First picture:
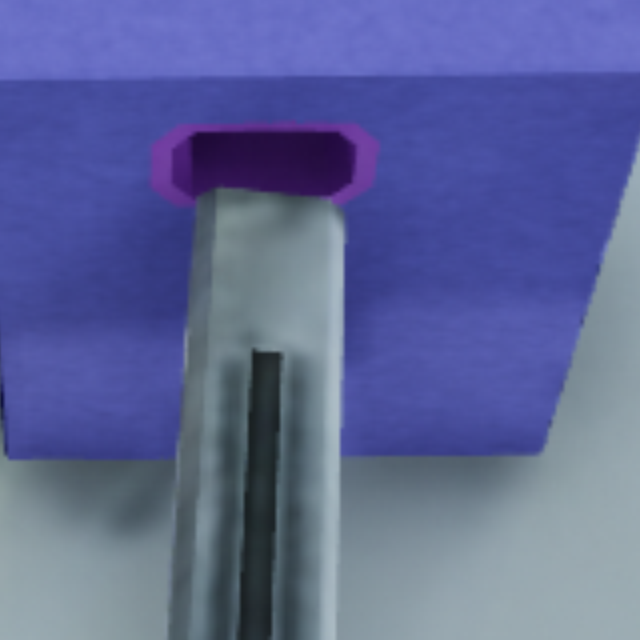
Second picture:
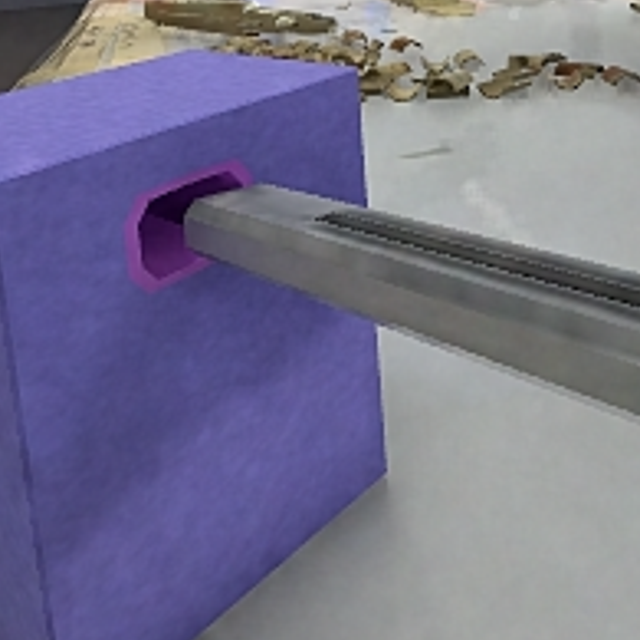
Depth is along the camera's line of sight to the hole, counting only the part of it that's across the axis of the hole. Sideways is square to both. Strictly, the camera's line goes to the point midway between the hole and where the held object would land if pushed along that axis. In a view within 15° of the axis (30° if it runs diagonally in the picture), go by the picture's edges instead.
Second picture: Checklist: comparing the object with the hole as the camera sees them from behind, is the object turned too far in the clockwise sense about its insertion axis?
Yes

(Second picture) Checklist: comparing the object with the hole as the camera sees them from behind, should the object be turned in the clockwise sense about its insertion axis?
No

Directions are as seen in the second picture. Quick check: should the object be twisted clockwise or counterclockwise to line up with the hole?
counterclockwise

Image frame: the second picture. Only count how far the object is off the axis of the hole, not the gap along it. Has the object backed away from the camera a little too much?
No

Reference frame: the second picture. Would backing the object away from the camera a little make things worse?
No

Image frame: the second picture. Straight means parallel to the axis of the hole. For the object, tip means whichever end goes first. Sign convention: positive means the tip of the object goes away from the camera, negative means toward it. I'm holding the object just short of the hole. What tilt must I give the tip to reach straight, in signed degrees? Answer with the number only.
-5.9

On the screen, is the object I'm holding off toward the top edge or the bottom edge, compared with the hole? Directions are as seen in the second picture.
top
